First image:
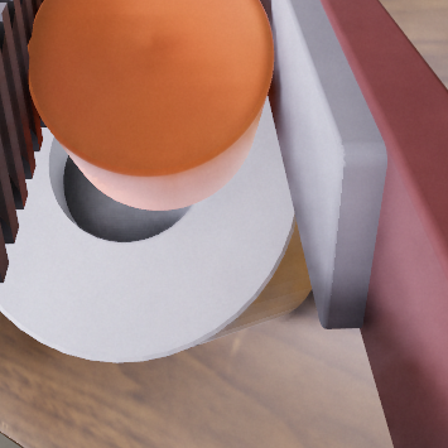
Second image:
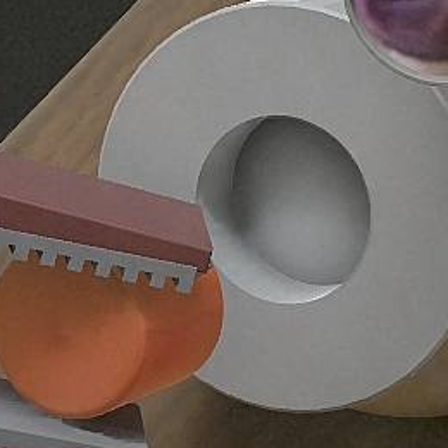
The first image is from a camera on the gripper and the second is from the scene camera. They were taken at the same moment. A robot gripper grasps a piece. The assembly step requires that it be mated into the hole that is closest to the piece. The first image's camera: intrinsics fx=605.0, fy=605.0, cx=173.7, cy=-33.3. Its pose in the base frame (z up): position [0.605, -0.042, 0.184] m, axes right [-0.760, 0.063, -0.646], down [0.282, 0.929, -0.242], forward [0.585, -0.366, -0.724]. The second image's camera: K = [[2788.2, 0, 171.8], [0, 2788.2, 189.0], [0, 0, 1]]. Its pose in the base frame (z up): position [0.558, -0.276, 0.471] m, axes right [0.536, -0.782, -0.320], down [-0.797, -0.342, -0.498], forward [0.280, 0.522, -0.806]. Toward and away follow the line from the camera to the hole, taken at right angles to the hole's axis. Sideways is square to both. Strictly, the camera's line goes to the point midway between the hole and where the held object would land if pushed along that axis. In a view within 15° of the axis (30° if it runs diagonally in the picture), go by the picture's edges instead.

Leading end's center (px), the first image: (160, 107)
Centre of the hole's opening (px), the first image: (127, 156)
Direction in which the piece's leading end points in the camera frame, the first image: [0.03, 0.48, 0.88]
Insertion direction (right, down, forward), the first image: [0.04, 0.53, 0.85]
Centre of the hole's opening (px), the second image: (281, 209)
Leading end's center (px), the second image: (145, 299)
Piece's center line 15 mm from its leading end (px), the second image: (96, 318)
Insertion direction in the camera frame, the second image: [0.43, -0.17, 0.88]
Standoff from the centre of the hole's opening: 38.9 mm
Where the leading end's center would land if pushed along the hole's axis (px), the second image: (249, 251)
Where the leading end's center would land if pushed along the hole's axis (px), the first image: (172, 172)
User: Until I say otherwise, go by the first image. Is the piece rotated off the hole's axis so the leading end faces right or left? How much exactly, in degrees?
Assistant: 1° left
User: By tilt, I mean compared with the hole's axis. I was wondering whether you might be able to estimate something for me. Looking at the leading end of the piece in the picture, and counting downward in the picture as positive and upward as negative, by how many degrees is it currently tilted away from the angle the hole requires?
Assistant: -3°
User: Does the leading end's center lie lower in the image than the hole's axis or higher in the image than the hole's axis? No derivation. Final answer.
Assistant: Lower
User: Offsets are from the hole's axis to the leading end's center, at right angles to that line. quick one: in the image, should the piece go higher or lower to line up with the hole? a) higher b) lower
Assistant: a
